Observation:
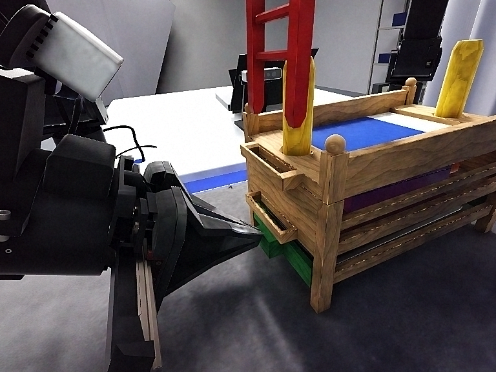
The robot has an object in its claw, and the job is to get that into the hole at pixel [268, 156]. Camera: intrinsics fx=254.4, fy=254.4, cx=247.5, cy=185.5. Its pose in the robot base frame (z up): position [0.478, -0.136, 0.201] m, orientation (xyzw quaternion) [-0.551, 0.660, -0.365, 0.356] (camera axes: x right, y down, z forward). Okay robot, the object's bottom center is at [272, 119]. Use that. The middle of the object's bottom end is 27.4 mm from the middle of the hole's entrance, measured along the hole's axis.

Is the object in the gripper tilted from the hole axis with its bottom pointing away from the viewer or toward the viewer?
toward

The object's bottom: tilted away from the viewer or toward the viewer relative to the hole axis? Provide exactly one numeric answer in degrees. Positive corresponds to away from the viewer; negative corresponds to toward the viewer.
-3

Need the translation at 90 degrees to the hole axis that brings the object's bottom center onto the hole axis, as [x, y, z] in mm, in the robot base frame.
[18.4, -0.6, 0.0]

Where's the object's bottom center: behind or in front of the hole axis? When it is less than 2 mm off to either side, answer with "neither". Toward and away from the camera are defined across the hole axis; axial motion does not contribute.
in front

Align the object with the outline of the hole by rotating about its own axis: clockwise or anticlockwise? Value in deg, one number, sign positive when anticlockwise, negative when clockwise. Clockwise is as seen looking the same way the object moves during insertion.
-2

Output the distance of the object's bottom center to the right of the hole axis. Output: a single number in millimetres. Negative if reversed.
3.3

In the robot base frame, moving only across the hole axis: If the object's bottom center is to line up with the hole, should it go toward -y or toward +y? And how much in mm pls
0.6 mm -y

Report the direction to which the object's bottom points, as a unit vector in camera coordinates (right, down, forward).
[0.02, 0.90, 0.44]

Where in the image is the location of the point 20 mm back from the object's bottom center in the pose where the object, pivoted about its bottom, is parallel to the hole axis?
[271, 77]

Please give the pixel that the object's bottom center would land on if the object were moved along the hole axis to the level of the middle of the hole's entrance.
[273, 168]
